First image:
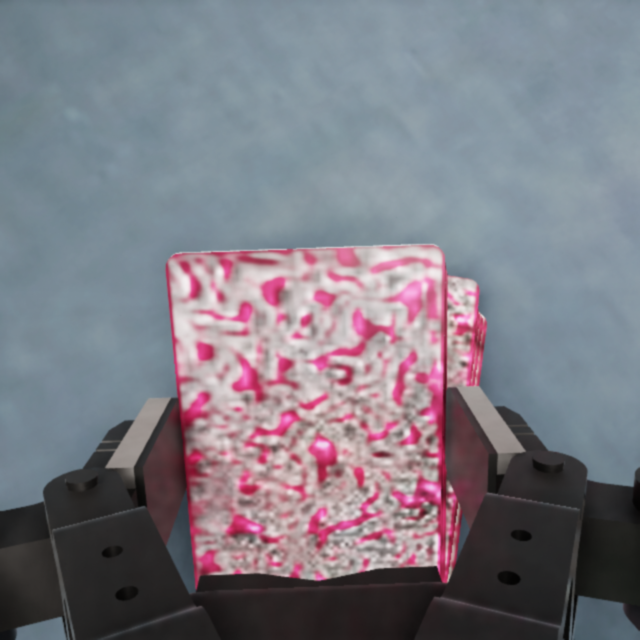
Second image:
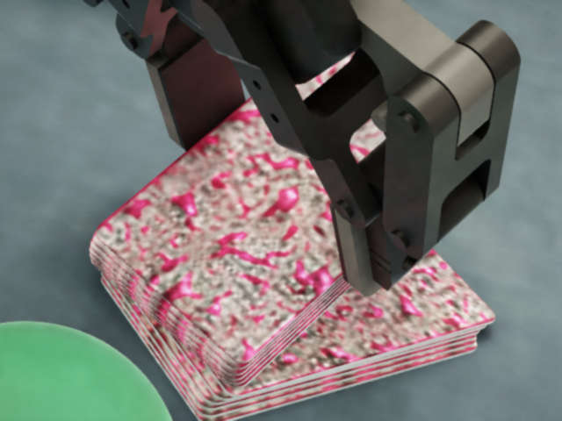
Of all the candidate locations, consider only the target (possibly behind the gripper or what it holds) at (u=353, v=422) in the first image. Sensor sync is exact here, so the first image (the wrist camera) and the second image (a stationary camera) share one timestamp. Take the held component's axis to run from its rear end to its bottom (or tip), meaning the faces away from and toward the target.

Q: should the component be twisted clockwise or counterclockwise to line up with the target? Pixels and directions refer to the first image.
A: clockwise
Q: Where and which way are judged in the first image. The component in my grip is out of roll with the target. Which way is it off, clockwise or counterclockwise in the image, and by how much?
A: Counterclockwise, by 13°.
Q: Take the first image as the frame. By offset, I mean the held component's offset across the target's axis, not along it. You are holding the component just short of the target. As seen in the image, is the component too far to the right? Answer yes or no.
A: No
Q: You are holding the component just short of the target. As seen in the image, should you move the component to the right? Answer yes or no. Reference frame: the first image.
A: Yes
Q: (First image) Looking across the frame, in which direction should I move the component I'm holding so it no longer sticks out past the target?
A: To the right.
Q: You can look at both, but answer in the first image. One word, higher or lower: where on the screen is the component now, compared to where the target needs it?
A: lower
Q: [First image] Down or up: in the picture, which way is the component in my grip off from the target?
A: down
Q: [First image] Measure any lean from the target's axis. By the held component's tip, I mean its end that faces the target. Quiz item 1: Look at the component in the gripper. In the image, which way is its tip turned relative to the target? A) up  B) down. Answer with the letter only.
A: A
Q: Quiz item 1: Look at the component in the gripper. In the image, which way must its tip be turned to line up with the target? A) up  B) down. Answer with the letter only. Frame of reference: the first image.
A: B
